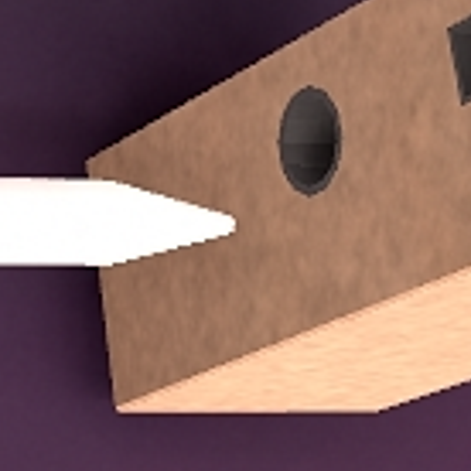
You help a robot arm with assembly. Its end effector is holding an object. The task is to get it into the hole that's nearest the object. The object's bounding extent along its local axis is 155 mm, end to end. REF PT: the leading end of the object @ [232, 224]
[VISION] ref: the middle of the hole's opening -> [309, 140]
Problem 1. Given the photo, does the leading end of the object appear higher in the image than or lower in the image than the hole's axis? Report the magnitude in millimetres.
9.3 mm lower
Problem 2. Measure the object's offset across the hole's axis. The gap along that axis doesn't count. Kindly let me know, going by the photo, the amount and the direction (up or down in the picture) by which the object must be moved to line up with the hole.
Up, 9.3 mm
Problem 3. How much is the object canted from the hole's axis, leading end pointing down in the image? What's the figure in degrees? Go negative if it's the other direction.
-1
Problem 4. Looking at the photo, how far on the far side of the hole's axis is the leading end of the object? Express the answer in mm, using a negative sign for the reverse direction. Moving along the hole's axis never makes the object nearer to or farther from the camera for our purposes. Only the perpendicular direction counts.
-0.6
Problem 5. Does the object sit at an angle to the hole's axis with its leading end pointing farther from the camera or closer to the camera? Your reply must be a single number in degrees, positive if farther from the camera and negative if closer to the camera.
-1
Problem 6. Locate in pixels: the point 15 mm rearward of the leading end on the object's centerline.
[110, 222]
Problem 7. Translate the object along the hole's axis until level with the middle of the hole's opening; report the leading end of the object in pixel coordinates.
[310, 227]
